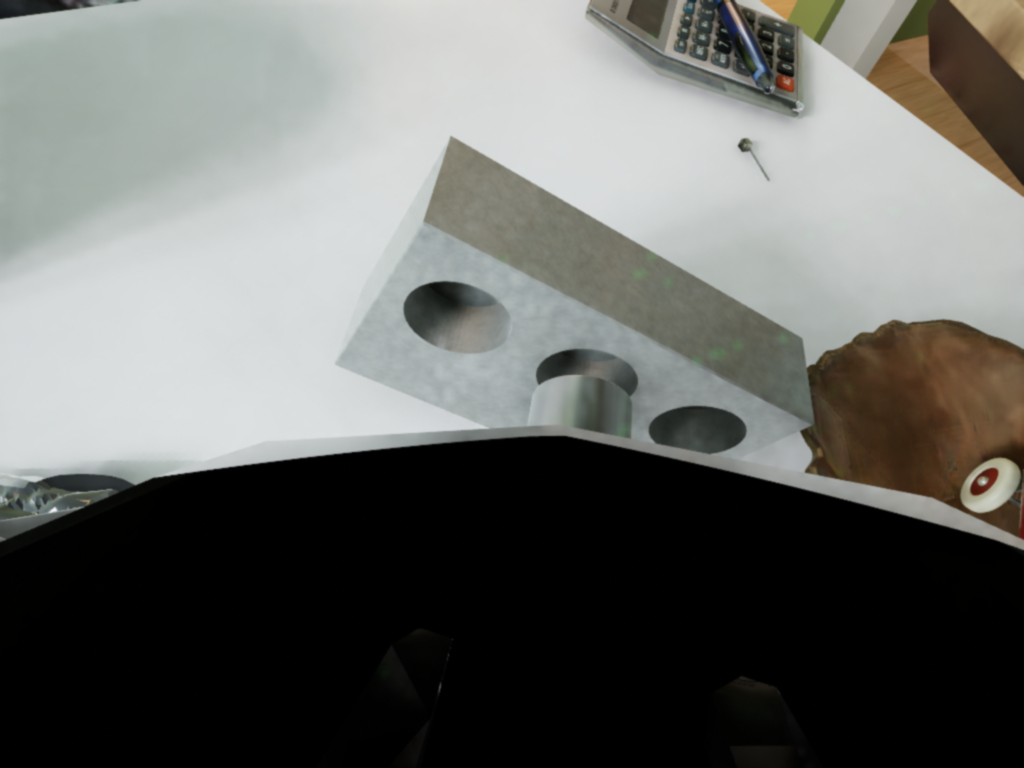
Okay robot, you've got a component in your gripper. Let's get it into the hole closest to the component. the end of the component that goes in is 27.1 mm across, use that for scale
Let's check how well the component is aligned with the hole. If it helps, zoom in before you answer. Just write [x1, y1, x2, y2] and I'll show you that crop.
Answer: [510, 270, 700, 460]
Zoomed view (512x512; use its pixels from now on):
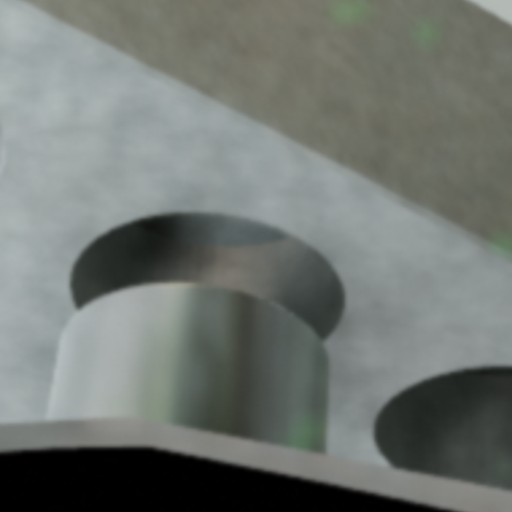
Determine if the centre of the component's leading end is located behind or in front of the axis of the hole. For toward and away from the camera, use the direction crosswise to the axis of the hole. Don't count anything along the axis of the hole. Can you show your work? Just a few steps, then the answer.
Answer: Leading end at (193, 354), hole at (205, 296)
Gap along the axis ≈ 12.3 mm
Pushed straight in, it lands at (203, 254)
Its miss has a component of 41.8 px toward the viewer
Scale that way ≈ 5.56 px/mm
Offset = 41.8 / 5.56 = 7.5 mm
=> in front
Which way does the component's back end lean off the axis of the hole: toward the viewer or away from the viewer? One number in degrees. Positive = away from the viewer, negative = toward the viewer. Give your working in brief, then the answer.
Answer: Leading end at (193, 354)
10 mm back along its center line: (184, 442)
If it were straight, that would be at (185, 440)
The difference has a component of 1.7 px away from the viewer
At about 5.26 px/mm, that's 1.7 / 5.26 = 0.3 mm
Its back end leans asin(0.3 / 10) = 2° that way, so its leading end points toward the viewer
=> 2
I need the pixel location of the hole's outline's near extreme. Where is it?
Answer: (213, 213)
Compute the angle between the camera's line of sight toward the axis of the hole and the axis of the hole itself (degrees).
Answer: 55
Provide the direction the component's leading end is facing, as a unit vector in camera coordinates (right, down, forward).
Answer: [0.15, -0.83, 0.53]
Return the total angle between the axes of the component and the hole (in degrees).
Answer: 2
